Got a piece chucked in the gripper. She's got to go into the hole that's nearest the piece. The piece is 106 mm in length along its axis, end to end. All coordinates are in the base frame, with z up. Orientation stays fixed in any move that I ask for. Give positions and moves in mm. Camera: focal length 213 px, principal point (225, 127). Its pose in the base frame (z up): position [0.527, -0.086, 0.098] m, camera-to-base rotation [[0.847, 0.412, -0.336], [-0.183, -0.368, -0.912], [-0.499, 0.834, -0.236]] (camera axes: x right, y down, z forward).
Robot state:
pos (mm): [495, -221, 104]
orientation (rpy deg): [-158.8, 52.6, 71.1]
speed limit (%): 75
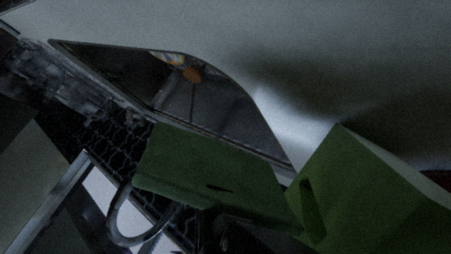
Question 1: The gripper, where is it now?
[495, -221, 104]
